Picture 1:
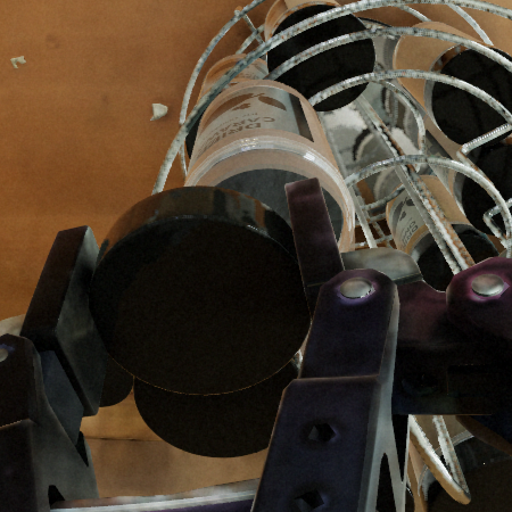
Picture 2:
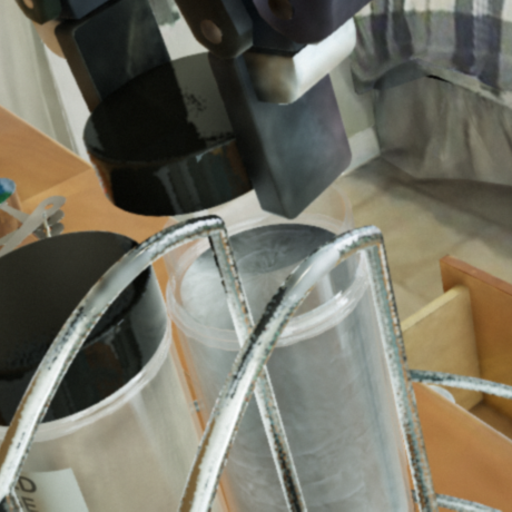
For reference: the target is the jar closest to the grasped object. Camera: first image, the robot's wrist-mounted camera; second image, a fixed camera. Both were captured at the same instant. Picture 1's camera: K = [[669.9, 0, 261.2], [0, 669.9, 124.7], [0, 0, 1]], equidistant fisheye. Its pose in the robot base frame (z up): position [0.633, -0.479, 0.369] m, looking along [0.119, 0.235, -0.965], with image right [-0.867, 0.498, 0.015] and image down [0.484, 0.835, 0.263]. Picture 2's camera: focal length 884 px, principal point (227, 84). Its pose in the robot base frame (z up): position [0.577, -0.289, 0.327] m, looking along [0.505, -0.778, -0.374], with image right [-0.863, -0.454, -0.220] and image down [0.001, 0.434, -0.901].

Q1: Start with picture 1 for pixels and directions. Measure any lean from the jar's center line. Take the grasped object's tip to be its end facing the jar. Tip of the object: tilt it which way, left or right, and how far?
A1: 3° to the right
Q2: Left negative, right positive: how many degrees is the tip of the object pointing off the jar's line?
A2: -3°
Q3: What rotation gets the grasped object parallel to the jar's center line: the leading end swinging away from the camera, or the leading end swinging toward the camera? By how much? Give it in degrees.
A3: away, 5 deg
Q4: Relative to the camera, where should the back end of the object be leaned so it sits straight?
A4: Toward the camera
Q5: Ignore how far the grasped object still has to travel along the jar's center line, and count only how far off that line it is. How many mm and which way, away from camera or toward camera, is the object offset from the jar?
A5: 2.1 mm away from the camera.
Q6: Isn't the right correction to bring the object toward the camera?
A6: Yes
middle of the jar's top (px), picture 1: (267, 247)
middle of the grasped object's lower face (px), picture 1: (201, 279)
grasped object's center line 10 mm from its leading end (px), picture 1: (200, 307)
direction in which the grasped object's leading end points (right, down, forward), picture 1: [-0.06, -0.36, 0.93]
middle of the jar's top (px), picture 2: (254, 220)
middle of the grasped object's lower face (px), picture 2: (200, 150)
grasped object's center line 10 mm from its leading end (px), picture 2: (186, 111)
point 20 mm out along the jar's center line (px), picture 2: (232, 134)
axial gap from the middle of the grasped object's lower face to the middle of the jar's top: 12.6 mm
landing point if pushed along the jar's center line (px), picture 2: (214, 201)
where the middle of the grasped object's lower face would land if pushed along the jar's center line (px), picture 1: (205, 253)
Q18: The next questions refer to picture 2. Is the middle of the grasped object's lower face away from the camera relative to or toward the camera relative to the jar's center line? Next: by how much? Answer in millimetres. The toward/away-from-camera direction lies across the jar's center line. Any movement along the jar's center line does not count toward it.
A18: away, 12.0 mm
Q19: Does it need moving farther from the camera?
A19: No.
